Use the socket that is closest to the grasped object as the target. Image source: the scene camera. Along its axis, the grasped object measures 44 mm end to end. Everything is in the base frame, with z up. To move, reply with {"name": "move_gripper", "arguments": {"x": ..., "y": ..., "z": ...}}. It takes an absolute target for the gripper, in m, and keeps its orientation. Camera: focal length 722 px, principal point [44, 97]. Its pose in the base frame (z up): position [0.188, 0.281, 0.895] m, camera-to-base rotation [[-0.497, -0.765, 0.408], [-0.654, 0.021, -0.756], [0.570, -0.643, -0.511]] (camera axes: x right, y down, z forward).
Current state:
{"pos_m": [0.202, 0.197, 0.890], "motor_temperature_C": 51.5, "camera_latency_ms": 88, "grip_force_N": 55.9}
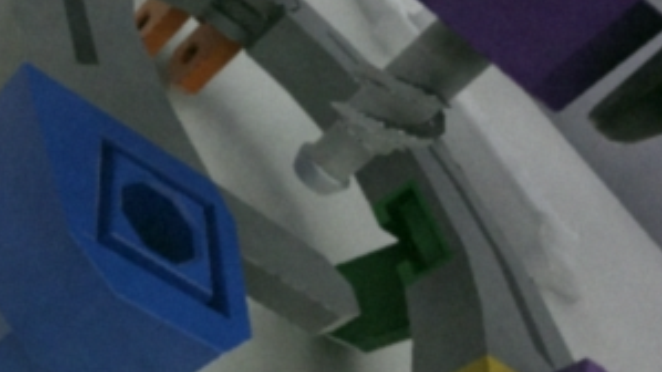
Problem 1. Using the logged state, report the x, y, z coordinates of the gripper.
[0.202, 0.197, 0.890]
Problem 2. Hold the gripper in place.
{"name": "move_gripper", "arguments": {"x": 0.202, "y": 0.197, "z": 0.890}}
